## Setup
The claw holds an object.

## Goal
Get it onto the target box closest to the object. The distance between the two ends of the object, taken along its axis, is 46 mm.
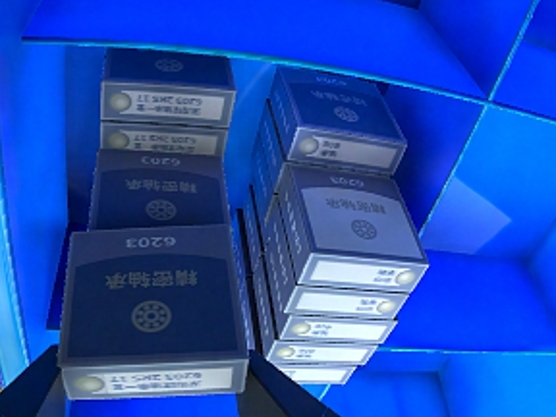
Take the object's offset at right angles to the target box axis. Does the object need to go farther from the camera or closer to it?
Closer to the camera, by 2 mm.

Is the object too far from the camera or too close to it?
Too far from the camera, by 2 mm.

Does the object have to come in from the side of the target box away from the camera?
Yes

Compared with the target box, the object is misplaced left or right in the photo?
Left

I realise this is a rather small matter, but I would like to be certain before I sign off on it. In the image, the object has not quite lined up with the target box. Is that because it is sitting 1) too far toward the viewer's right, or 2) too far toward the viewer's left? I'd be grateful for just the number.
2

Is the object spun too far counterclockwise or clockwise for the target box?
Counterclockwise

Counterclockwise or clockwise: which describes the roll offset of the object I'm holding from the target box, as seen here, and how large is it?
Counterclockwise, 8°.

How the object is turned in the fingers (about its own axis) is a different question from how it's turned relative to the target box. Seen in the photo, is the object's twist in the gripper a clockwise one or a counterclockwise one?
It's a counterclockwise twist.
